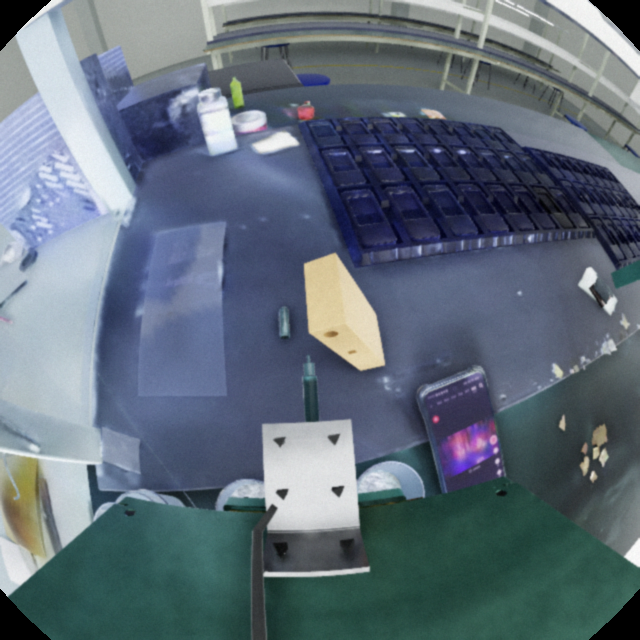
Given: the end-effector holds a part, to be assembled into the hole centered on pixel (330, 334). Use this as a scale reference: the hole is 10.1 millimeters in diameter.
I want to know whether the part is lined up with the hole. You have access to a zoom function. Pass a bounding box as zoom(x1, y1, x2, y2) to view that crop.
zoom(260, 310, 360, 410)
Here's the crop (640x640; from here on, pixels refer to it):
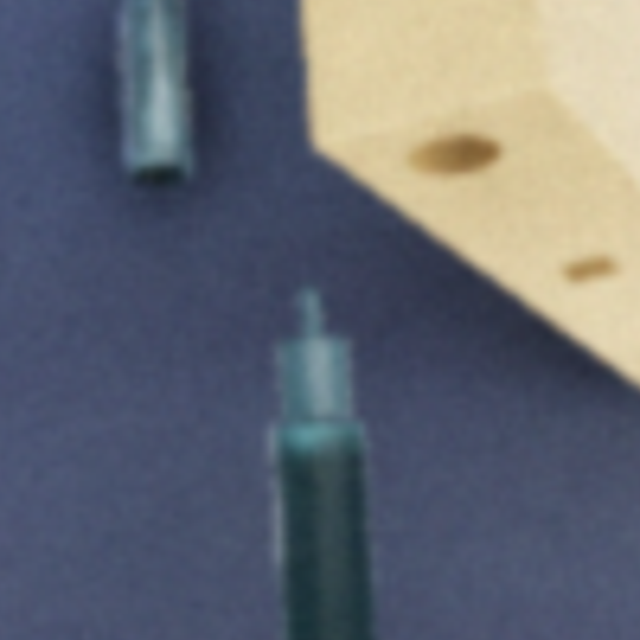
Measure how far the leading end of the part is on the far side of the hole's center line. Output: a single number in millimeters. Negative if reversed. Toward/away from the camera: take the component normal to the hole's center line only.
-1.6
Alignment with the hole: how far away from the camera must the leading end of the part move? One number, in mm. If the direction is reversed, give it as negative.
1.6
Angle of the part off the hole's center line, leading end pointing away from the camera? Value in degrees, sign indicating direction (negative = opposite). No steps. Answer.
-14
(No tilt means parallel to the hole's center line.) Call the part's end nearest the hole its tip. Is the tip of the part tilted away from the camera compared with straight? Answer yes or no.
no
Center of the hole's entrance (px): (453, 156)
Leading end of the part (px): (308, 285)
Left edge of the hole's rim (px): (404, 160)
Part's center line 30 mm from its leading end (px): (327, 587)
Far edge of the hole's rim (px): (453, 175)
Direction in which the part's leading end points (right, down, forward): [-0.06, -0.98, 0.21]
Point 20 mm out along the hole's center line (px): (473, 341)
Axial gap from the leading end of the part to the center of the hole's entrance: 13.1 mm
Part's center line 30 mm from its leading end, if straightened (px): (332, 582)
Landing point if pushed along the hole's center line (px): (299, 164)
